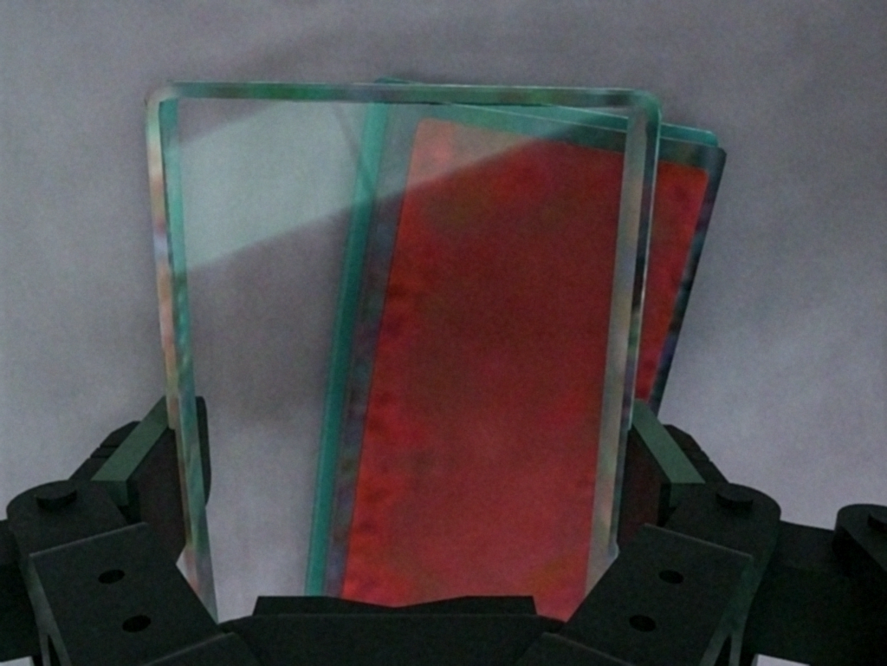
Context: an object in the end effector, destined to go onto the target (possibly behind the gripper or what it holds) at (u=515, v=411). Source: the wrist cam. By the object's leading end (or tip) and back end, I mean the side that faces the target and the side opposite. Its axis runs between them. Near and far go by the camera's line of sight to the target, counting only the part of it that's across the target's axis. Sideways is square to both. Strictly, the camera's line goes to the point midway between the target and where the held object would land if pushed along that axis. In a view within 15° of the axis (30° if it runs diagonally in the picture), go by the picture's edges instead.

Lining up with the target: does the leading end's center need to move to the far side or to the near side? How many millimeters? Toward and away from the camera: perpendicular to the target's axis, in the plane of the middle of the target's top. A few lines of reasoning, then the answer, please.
Leading end at [401, 452], target at [515, 411]
Gap along the axis ≈ 19.6 mm
Pushed straight on, it lands at [382, 406]
Its miss has a component of 71.9 px to the near side
Scale that way ≈ 4.11 px/mm
Offset = 71.9 / 4.11 = 17.5 mm
So: far side, 17.5 mm
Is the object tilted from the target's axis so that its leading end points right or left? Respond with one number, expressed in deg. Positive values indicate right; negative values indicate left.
10
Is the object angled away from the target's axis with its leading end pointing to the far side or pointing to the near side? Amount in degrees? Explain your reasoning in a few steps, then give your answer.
Leading end at [401, 452]
10 mm back along its center line: [400, 480]
If it were straight, that would be at [413, 481]
The difference has a component of 6.3 px to the near side
At about 4.95 px/mm, that's 6.3 / 4.95 = 1.3 mm
Its back end leans asin(1.3 / 10) = 7° that way, so its leading end points to the far side
So: far side, 7°
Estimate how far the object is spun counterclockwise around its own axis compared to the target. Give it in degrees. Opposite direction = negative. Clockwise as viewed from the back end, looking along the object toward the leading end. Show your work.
Across its leading end, its midline runs from [187, 452] to [611, 452]
Matched to the target, that would run from [187, 421] to [605, 482]
So it's rolled about 9° counterclockwise
So: 9
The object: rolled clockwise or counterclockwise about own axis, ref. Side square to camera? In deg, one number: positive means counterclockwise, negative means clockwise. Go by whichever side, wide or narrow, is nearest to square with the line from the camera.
1
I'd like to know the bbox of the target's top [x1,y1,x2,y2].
[313, 90, 738, 646]
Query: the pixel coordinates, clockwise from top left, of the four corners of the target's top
[400, 90], [738, 152], [596, 637], [313, 646]
